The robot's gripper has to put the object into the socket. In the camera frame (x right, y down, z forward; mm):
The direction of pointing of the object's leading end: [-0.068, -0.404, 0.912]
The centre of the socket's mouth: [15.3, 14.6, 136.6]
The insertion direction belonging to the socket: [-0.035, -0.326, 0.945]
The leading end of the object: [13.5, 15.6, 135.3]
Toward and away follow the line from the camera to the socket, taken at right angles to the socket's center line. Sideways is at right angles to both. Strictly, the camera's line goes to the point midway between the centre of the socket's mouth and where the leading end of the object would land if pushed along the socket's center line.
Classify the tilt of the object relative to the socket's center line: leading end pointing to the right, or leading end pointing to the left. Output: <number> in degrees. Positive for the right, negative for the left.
0

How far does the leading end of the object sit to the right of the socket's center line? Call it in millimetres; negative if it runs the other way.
-2

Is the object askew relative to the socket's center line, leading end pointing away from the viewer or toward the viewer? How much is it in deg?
5° toward
